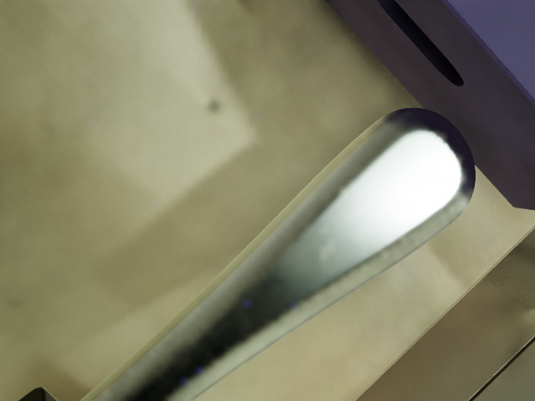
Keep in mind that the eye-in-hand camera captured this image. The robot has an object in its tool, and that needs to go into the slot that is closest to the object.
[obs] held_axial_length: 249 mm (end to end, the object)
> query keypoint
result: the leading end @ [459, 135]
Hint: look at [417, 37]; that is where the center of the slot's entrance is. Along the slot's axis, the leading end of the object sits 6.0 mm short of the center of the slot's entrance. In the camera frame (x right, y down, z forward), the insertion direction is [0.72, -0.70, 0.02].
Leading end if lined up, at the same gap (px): [395, 58]
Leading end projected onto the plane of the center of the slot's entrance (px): [480, 115]
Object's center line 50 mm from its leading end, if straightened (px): [281, 309]
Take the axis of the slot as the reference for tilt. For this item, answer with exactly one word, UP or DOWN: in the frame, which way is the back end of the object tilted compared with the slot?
UP
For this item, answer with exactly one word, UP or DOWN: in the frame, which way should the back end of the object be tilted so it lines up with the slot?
DOWN
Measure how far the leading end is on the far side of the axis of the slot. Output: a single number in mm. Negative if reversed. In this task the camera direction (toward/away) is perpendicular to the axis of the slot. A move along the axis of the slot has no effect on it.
5.9
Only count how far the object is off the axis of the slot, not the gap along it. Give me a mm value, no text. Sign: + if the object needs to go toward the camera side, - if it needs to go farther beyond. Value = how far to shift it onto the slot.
5.9
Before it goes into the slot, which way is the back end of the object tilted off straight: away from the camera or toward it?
The back end is tilted 11° toward the camera.
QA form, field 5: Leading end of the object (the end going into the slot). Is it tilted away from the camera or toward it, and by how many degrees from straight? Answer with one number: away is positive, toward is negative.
11°
